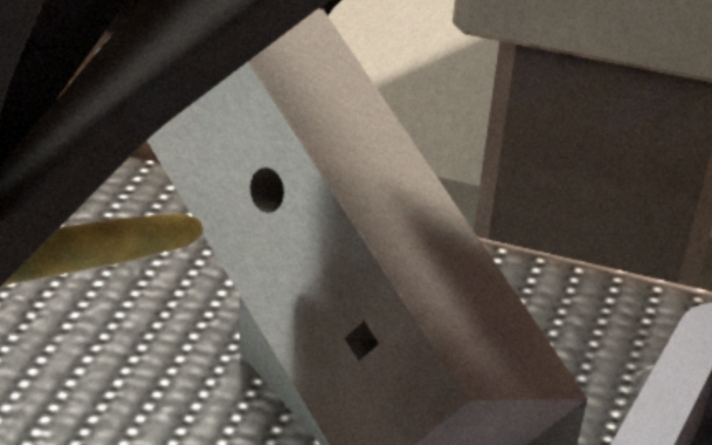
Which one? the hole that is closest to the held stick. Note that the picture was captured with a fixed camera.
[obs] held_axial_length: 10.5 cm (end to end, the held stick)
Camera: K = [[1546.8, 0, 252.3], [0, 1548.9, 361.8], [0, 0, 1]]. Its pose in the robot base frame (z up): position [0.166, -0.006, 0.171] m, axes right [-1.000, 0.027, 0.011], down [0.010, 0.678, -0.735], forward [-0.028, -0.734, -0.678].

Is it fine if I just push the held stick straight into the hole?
Not yet. Swing the held stick's rear end 12 degrees toward the top of the picture and 4 degrees toward the viewer, pivoting on its leading end. Shift the held stick 7.3 mm toward the top of the picture and 5.6 mm away from the viewer. Then guide it straight in.
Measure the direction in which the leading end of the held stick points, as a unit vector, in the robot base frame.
[-0.66, -0.65, -0.36]
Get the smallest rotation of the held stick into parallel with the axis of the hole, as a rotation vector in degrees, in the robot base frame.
[9, -9, 0]
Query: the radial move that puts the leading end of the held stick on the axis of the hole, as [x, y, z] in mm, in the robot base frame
[3.2, -7.4, 4.3]
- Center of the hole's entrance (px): (266, 190)
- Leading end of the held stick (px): (195, 227)
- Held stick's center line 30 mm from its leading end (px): (41, 254)
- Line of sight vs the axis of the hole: 35 degrees
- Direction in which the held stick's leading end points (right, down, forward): [0.64, -0.18, 0.74]
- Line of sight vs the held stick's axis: 43 degrees
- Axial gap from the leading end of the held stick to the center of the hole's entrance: 24.4 mm
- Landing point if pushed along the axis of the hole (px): (288, 240)
